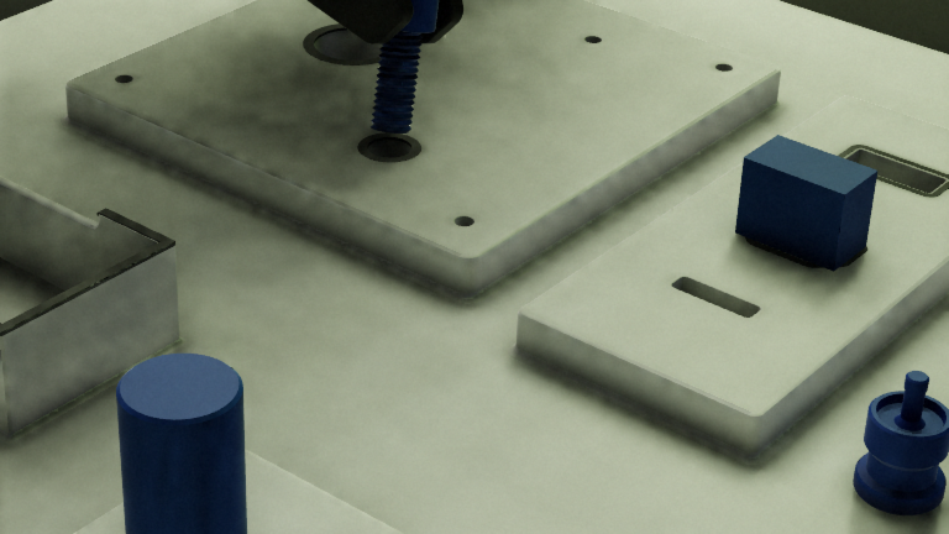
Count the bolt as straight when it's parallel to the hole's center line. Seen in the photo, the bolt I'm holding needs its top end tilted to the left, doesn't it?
Yes
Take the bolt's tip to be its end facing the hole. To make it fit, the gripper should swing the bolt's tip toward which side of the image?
Right
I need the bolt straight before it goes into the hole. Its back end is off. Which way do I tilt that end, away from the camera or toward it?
Toward the camera.
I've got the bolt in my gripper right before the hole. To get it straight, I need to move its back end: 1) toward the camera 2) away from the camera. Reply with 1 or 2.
1
